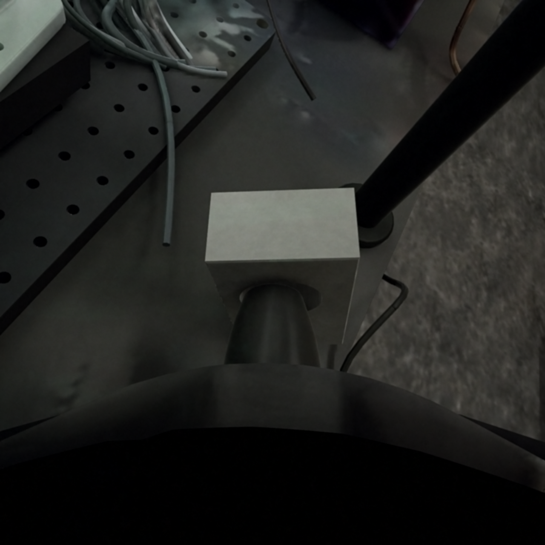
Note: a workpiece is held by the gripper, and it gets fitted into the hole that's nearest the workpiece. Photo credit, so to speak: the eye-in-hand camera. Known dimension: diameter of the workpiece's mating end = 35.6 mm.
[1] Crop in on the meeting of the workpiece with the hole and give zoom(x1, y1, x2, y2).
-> zoom(190, 240, 350, 400)
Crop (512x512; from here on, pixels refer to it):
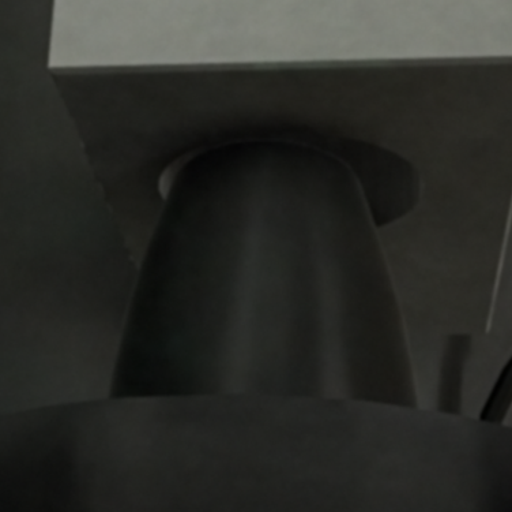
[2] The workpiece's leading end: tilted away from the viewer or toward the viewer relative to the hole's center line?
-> away
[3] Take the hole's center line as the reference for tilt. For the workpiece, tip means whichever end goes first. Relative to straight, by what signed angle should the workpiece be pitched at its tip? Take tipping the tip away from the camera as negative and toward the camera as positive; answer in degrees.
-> +4°
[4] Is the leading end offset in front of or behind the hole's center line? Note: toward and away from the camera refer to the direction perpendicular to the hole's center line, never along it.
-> in front
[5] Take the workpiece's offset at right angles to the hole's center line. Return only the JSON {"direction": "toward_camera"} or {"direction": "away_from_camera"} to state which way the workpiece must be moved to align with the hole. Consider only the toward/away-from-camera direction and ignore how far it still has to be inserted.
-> {"direction": "away_from_camera"}
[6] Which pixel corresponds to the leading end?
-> (265, 179)
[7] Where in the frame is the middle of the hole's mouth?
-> (291, 190)
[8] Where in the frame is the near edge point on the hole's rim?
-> (293, 132)
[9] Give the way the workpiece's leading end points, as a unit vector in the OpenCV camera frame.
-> [0.01, -0.85, 0.52]
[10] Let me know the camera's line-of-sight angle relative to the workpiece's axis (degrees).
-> 62 deg
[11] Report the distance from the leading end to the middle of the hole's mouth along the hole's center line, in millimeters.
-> 2.5 mm
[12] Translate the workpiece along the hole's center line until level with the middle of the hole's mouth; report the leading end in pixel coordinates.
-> (266, 162)
